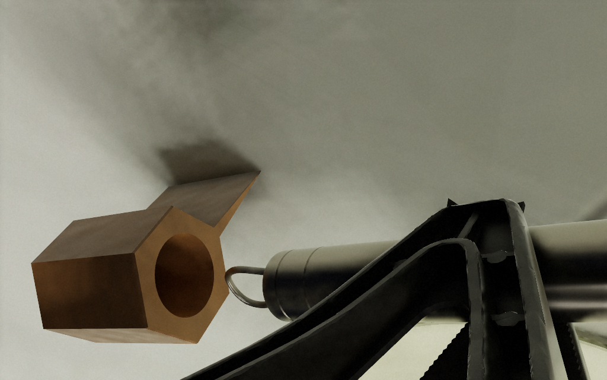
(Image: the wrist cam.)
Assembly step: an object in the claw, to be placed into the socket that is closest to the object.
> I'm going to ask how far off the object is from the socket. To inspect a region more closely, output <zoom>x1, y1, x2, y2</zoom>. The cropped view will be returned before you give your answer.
<zoom>100, 90, 390, 380</zoom>
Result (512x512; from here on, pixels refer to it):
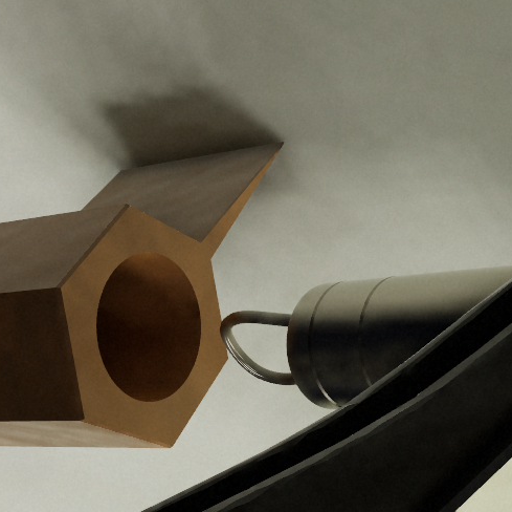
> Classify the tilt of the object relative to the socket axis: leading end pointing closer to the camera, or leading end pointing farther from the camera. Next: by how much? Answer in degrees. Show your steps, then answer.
If it were straight, the object would be seen about 50° from end-on
It's seen about 43° from end-on
Its back end leans 50 - 43 = 7° closer to the camera, so its leading end points farther from the camera
So: 7° farther
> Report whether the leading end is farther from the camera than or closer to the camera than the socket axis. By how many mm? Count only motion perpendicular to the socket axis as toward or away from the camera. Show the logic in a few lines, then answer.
Leading end at (231, 350), socket at (151, 326)
Gap along the axis ≈ 9.8 mm
Pushed straight in, it lands at (175, 353)
Its miss has a component of 23.2 px farther from the camera
Scale that way ≈ 5.16 px/mm
Offset = 23.2 / 5.16 = 4.5 mm
So: 4.5 mm farther
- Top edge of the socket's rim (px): (149, 252)
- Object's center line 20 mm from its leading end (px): (346, 344)
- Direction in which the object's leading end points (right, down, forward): [-0.76, 0.14, 0.63]
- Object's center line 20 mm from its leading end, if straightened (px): (357, 343)
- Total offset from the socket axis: 5.9 mm
